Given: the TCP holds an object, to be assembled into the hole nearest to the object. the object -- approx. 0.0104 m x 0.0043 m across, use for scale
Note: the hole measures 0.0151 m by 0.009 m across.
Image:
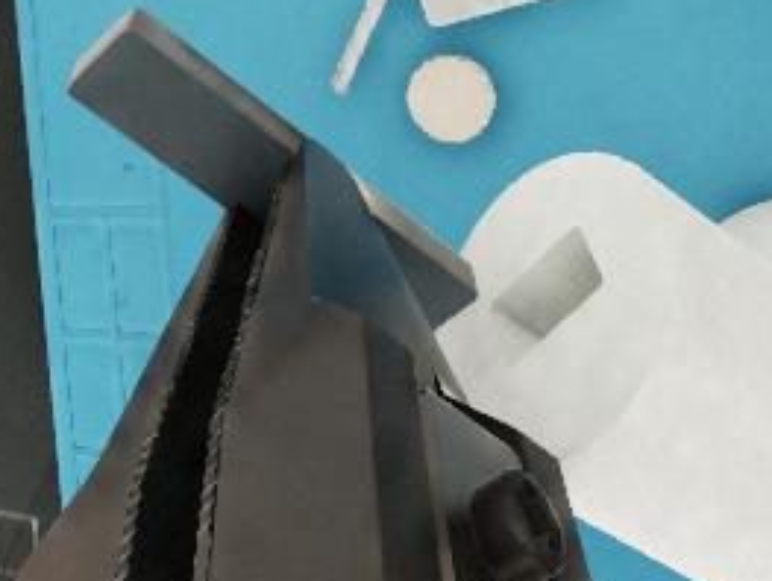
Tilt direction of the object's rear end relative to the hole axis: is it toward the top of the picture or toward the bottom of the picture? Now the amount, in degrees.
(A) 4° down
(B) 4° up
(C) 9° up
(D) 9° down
B
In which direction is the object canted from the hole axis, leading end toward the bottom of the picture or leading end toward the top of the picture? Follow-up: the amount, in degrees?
down, 4°
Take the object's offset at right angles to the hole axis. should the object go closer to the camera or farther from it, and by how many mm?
closer to the camera, 4.7 mm
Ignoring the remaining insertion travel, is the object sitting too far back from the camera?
Yes.
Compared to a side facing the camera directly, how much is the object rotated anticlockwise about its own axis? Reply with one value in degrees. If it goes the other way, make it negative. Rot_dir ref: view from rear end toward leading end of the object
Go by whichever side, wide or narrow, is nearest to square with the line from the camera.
-34
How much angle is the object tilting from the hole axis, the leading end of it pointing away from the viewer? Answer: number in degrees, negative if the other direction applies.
3
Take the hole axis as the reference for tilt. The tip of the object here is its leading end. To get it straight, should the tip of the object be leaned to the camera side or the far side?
Lean it 3° to the camera side.
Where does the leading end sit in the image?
(445,307)
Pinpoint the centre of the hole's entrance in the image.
(543,295)
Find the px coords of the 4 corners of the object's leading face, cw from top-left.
(409,315), (477,266), (484,298), (413,348)
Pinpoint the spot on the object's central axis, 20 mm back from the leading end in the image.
(319,213)
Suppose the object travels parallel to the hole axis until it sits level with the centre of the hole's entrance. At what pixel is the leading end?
(492,335)
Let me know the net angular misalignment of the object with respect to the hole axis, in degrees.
5°
